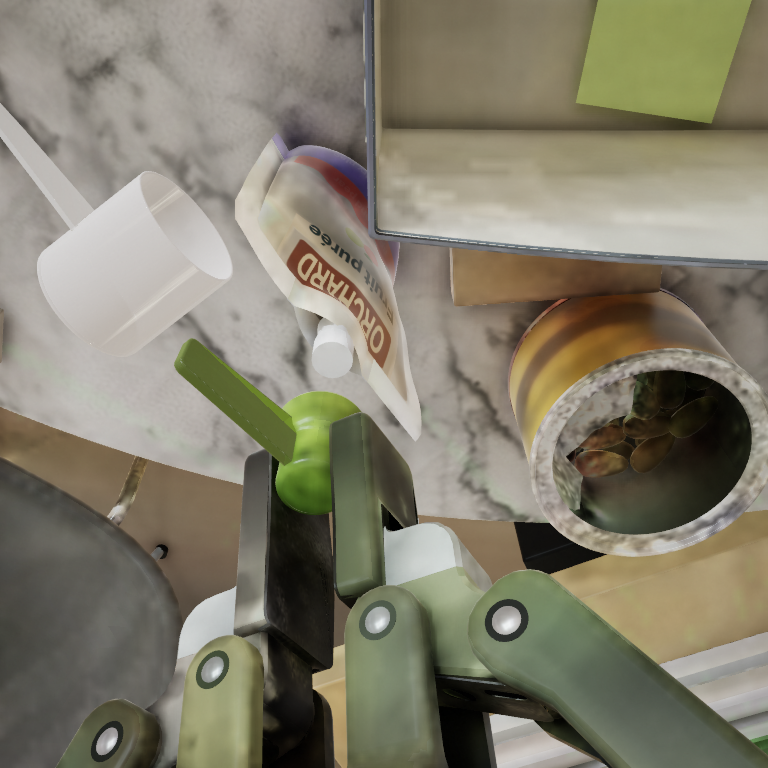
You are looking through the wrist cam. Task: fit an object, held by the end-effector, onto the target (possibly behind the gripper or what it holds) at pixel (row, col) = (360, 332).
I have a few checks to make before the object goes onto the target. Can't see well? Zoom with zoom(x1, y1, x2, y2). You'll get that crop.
zoom(180, 260, 480, 560)
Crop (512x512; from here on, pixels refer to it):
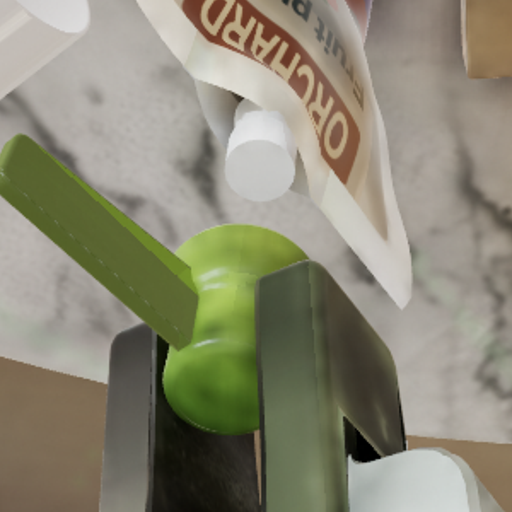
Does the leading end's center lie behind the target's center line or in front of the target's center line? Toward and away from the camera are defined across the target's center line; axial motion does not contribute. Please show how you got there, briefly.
Leading end at (244, 277), target at (259, 170)
Gap along the axis ≈ 33.8 mm
Pushed straight on, it lands at (258, 145)
Its miss has a component of 24.7 px toward the viewer
Scale that way ≈ 6.4 px/mm
Offset = 24.7 / 6.4 = 3.9 mm
Final answer: In front
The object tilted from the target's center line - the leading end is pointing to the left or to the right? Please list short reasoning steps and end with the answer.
Leading end at (244, 277)
20 mm back along its center line: (227, 390)
If it were straight, that would be at (233, 382)
The difference has a component of 5.2 px to the left
At about 9.71 px/mm, that's 5.2 / 9.71 = 0.5 mm
Its tail end leans asin(0.5 / 20) = 1° that way, so its leading end points to the right
Final answer: Right
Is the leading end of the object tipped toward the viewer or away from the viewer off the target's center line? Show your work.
If it were straight, the object would be seen about 33° from end-on
It's seen about 36° from end-on
Its tail end leans 36 - 33 = 3° away from the viewer, so its leading end points toward the viewer
Final answer: Toward
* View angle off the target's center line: 28 degrees
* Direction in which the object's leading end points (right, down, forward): [0.02, -0.54, 0.84]
